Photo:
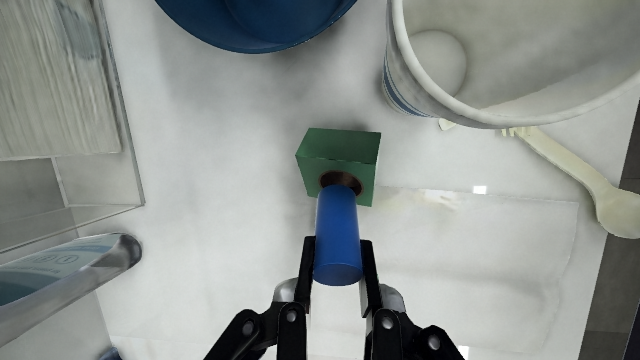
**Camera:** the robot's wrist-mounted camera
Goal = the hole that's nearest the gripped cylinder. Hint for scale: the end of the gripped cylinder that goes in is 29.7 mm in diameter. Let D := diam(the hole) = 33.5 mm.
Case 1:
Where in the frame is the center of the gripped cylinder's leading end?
[336, 197]
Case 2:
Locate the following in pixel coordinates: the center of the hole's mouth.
[340, 185]
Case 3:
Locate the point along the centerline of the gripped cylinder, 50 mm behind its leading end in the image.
[337, 258]
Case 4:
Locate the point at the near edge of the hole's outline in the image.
[344, 172]
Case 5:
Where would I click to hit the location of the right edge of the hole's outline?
[361, 191]
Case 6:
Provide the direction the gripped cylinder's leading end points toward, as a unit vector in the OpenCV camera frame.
[0.05, -0.66, 0.75]
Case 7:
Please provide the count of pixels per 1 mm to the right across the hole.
1.3
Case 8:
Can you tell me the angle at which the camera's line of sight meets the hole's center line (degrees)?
53.9°
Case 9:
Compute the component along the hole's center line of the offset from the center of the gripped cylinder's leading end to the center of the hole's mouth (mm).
10 mm
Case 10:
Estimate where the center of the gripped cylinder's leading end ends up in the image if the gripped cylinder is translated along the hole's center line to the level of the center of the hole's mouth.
[339, 188]
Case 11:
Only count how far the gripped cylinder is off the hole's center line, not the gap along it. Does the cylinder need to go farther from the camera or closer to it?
Closer to the camera, by 4 mm.
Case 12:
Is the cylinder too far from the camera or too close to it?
Too far from the camera, by 4 mm.
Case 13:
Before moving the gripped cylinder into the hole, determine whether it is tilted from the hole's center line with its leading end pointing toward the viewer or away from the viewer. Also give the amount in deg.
away, 12.2°
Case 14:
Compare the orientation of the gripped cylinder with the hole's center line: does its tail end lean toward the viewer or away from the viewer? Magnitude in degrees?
toward, 12.2°
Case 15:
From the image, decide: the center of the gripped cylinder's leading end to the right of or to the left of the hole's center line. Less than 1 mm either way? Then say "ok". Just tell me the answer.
ok
